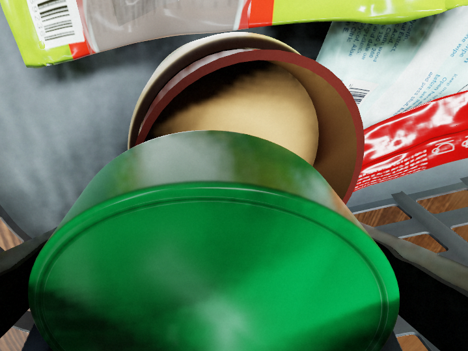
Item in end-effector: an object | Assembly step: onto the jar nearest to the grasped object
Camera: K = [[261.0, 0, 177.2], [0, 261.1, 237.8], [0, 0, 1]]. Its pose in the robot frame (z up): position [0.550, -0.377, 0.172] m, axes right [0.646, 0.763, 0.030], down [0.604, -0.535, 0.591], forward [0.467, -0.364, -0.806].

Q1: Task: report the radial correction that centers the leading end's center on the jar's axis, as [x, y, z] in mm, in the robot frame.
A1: [-4.0, 18.3, 0.0]
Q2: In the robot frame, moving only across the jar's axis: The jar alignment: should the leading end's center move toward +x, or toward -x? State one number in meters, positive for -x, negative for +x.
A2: 0.004
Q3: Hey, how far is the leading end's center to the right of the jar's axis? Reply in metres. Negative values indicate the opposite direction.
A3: -0.016
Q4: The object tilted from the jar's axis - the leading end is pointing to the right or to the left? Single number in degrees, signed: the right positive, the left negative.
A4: 6
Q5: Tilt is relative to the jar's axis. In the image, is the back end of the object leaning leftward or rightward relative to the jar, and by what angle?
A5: Leftward, 6°
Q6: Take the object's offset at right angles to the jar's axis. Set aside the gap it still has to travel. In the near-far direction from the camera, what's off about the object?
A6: It's too far from the camera.
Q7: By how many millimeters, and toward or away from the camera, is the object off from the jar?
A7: 10 mm away from the camera.
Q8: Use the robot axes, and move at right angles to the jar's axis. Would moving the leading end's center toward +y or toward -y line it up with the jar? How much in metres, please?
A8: +y, 0.018 m
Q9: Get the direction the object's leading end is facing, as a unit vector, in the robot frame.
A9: [0.05, 0.09, -0.99]
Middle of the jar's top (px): (243, 189)
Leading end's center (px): (201, 265)
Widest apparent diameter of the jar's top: 249 px
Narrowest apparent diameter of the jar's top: 206 px
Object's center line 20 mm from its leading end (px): (201, 337)
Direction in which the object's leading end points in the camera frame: [0.07, -0.60, 0.79]
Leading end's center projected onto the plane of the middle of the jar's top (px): (197, 236)
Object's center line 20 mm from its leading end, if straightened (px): (212, 336)
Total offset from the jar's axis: 0.019 m
